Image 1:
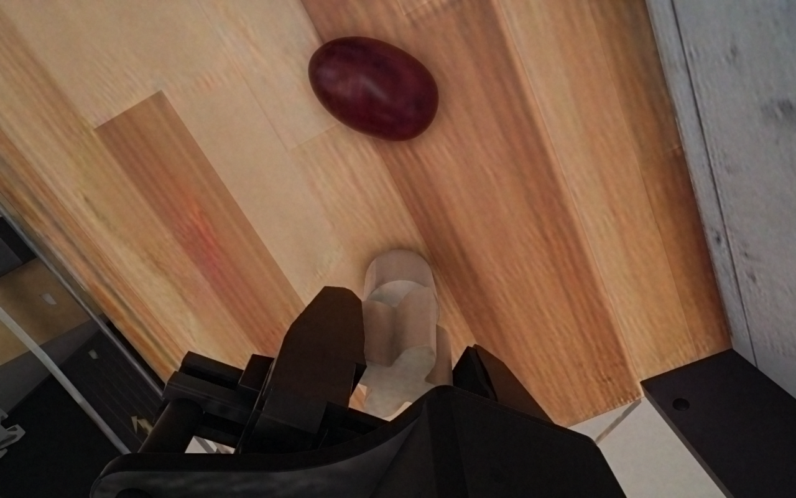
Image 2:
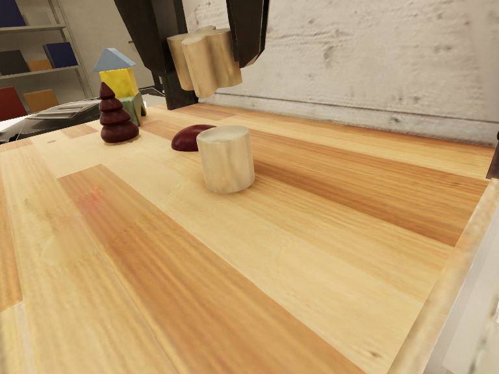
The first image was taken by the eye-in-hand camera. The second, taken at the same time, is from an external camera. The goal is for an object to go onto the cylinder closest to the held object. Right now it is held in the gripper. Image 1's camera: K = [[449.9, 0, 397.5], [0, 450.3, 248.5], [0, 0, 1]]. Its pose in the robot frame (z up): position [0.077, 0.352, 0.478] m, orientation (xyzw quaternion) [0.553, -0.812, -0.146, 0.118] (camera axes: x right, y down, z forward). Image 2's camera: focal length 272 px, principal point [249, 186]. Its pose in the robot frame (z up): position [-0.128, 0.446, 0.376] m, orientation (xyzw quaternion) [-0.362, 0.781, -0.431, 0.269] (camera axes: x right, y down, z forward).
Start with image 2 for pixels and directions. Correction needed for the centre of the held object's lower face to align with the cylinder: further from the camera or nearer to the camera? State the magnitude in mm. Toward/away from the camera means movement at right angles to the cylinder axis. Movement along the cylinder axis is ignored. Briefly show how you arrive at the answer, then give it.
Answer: Image 2: leading end at [211, 85], cylinder at [222, 132]
Image 1: leading end at [403, 323], cylinder at [401, 314]
Let g be the gap along the axis, d the offset away from image 2's camera, and s the offset to the right in image 2
s ≈ -1.7 mm
In image 2 it looks 25.0 mm out along the axis: 0.96 g + 0.29 d = 25.0
In image 1 it looks 2.9 mm out along the axis: 0.5 g - 0.85 d + 0.17 s = 2.9
Solving: g = 23.1 mm, d = 9.8 mm
Answer: nearer, 9.8 mm

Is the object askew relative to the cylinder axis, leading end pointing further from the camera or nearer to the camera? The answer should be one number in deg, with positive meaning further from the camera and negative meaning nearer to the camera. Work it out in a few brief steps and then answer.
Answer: If it were straight, the object would be seen about 82° from end-on
It's seen about 71° from end-on
Its tail end leans 82 - 71 = 11° nearer to the camera, so its leading end points further from the camera
Answer: 11

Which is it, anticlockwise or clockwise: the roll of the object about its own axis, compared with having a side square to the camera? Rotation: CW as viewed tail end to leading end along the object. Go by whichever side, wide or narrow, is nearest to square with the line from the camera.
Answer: anticlockwise
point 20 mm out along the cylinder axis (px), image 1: [403, 344]
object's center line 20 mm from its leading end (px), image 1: [399, 372]
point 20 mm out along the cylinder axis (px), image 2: [216, 94]
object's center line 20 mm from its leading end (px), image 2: [201, 44]
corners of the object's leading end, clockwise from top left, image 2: [180, 88], [220, 73], [243, 82], [201, 99]
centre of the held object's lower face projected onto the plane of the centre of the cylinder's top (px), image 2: [218, 128]
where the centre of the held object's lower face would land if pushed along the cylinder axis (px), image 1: [400, 290]

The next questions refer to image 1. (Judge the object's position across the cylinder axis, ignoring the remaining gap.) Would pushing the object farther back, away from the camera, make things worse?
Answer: No

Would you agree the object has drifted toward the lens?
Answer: Yes
